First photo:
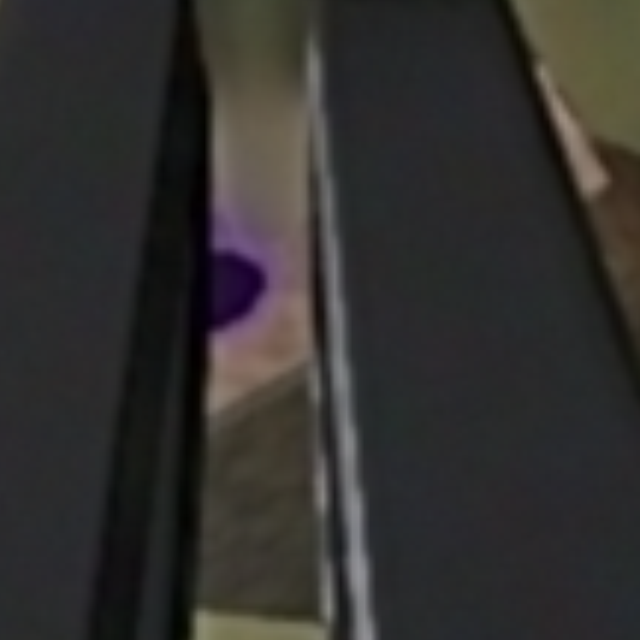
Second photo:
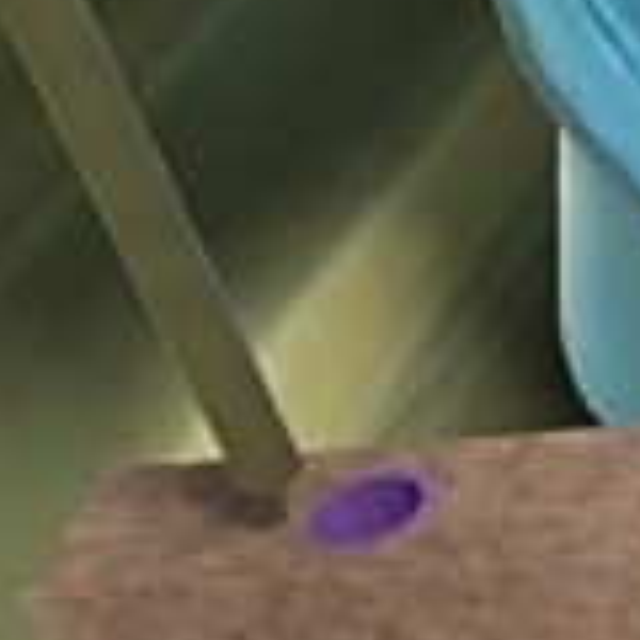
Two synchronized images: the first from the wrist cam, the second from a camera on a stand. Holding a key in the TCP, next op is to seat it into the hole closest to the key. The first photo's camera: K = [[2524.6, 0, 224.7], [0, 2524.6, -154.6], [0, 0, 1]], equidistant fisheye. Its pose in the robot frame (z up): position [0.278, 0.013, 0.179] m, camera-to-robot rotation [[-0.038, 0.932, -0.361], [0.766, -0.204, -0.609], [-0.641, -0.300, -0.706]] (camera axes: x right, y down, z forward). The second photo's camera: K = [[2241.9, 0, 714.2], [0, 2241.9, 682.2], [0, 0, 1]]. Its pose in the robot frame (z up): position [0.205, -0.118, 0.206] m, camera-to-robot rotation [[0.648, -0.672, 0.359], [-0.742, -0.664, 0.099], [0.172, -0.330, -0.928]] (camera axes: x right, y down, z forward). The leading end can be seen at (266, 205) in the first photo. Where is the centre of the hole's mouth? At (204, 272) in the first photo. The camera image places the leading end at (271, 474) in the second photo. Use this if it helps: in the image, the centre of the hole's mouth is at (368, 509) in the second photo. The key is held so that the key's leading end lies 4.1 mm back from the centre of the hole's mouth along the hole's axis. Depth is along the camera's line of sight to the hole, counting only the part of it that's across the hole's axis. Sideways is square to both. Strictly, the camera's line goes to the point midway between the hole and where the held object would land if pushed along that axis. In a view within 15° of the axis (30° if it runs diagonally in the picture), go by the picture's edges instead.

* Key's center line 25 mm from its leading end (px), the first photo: (264, 131)
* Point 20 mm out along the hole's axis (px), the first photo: (189, 244)
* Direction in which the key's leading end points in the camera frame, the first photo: [0.02, 0.28, 0.96]
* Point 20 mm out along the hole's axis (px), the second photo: (255, 237)
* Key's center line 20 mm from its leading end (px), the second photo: (135, 202)
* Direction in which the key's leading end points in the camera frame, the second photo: [0.27, 0.73, 0.62]
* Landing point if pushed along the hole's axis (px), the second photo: (294, 525)
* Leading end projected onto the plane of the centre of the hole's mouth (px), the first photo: (267, 211)
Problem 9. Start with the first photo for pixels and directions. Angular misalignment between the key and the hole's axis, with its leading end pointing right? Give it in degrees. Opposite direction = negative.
-1
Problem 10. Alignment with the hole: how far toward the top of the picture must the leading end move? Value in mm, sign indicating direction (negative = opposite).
-3.5
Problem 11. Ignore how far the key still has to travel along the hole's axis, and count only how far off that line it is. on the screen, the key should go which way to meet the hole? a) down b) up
a
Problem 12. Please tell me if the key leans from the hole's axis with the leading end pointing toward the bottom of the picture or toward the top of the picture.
Down
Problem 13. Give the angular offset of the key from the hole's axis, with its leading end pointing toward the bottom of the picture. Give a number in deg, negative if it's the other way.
2
